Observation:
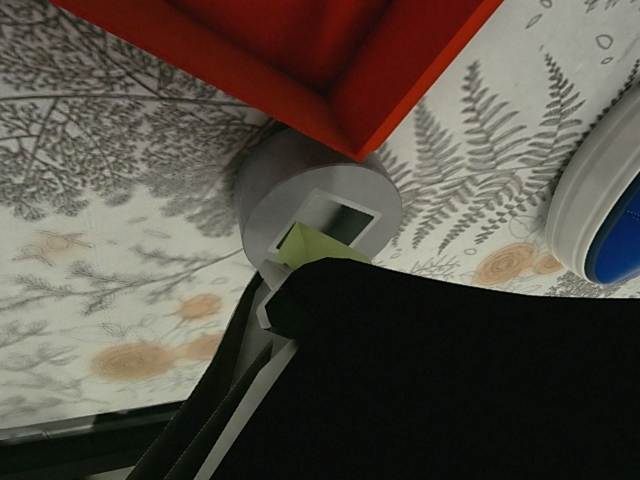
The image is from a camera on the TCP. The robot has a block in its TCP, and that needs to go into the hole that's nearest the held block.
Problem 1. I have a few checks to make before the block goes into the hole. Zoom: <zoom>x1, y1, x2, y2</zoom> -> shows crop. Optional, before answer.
<zoom>140, 80, 420, 360</zoom>
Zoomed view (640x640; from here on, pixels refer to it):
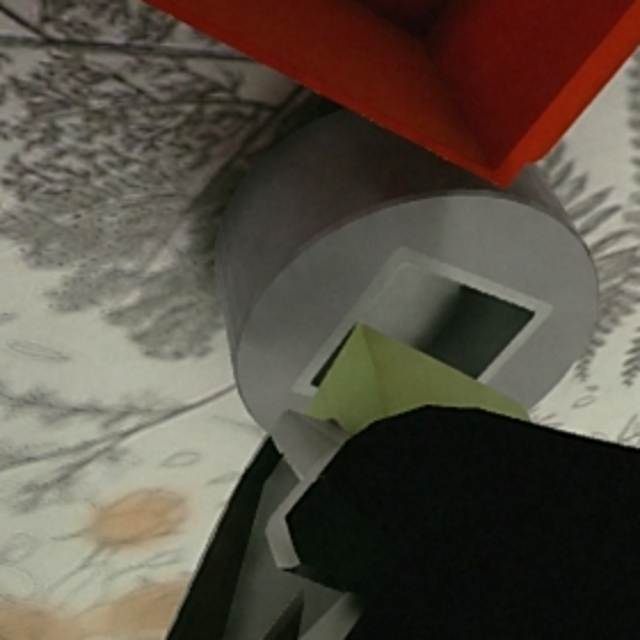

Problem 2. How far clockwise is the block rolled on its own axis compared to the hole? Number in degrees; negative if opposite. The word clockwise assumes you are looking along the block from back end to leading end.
1

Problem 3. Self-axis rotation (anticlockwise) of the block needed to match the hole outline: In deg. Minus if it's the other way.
1

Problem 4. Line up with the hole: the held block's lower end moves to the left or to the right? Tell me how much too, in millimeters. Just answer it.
8.3 mm right

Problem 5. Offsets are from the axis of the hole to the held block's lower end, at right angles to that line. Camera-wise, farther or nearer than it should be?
Nearer

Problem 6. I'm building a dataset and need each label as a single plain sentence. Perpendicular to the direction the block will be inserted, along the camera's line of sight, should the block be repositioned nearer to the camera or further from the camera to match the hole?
It should be repositioned further from the camera.

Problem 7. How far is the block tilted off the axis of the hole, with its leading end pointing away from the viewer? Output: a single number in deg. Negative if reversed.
23

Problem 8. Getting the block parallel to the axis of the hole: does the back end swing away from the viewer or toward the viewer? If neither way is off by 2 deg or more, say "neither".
Away
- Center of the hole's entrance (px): (423, 348)
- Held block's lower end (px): (393, 440)
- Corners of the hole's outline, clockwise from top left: (402, 260), (538, 312), (440, 420), (307, 385)
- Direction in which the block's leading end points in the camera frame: [-0.17, -0.41, 0.90]
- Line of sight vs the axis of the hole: 48 deg
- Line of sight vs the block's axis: 30 deg
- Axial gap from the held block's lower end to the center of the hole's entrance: 21.6 mm
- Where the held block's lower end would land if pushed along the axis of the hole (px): (356, 326)
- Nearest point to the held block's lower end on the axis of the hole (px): (465, 458)
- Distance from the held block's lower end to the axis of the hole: 12.5 mm
